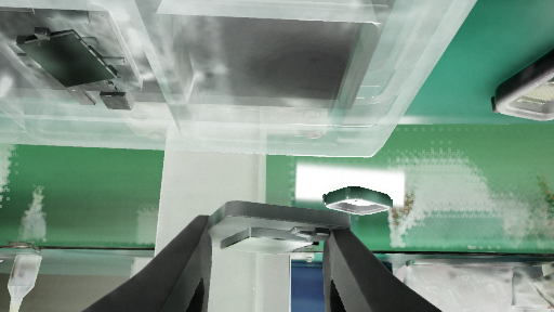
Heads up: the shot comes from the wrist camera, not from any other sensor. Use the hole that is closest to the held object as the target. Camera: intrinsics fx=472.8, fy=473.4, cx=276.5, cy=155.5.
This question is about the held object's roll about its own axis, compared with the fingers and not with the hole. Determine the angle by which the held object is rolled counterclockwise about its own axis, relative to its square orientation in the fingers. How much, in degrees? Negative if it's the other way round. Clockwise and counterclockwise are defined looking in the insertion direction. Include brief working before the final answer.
Across its leading end, its midline runs from (206, 218) to (317, 229)
Square in the fingers, that would run from (204, 223) to (323, 225)
So it's rolled about 20° clockwise
Final answer: -20
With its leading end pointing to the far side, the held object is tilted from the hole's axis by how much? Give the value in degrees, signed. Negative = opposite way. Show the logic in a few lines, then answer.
If it were straight, the held object would be seen about 78° from end-on
It's seen about 78° from end-on
Its back end leans 78 - 78 = 0°
Final answer: 0
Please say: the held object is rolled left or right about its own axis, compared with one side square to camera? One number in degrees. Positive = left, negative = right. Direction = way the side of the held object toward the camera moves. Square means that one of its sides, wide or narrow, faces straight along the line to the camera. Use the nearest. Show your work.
Across its leading end, its midline runs from (206, 218) to (317, 229)
Square to the camera, that would run from (204, 223) to (323, 225)
So it's rolled about 20° right
Final answer: -20
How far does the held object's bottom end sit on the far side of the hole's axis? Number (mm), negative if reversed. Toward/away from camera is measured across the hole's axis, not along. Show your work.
Leading end at (264, 224), hole at (268, 94)
Gap along the axis ≈ 34.2 mm
Pushed straight in, it lands at (268, 99)
Its miss has a component of 4.8 px to the far side
Scale that way ≈ 1.74 px/mm
Offset = 4.8 / 1.74 = 2.8 mm
Final answer: 2.8
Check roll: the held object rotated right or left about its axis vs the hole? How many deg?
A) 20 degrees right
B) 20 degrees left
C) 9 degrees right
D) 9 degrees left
A
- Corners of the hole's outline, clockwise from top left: (157, 15), (382, 24), (335, 142), (197, 137)
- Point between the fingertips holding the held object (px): (267, 236)
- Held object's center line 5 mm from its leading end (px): (263, 244)
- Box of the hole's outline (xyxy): [157, 15, 382, 142]
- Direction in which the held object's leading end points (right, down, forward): [0.01, -0.94, 0.35]
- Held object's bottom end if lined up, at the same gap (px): (263, 221)
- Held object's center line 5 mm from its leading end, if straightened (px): (263, 244)
